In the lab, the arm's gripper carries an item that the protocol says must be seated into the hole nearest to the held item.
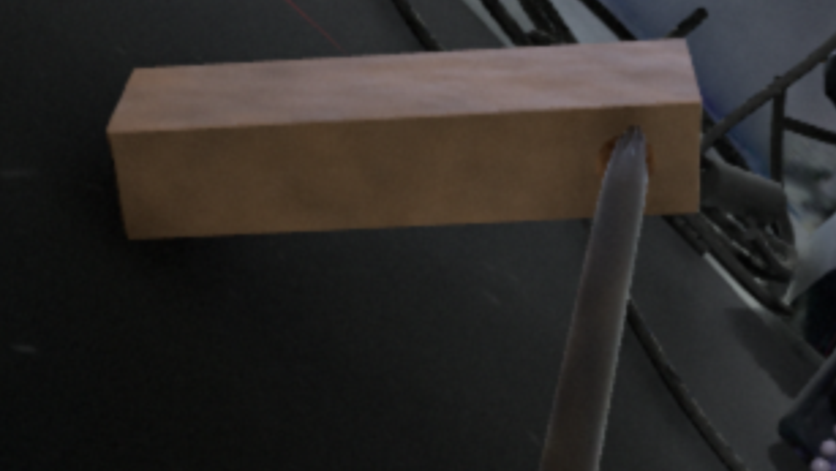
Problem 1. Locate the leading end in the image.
(635, 128)

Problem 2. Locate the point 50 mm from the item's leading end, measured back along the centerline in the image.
(594, 335)

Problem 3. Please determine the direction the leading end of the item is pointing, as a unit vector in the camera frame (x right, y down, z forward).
[0.20, -0.64, 0.74]

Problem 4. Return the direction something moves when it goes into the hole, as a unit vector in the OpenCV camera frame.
[0.05, -0.57, 0.82]

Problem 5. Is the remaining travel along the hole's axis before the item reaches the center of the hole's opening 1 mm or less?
Yes

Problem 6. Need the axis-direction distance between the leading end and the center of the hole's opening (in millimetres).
0.6 mm

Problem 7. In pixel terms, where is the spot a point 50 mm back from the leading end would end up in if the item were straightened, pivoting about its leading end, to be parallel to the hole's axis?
(666, 302)

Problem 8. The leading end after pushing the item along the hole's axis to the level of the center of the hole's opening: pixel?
(635, 127)

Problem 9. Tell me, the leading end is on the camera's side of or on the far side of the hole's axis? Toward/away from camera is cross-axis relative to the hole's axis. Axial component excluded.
Camera's side

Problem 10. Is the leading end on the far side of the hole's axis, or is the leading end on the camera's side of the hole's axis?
Camera's side

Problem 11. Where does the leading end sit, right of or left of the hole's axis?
Right

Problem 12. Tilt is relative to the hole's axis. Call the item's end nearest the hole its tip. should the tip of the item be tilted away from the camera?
yes

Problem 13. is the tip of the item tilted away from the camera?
no

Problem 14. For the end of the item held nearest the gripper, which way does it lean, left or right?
left

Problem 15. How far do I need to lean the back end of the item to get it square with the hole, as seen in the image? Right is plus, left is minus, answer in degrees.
10°

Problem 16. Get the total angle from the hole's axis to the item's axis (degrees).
11 degrees
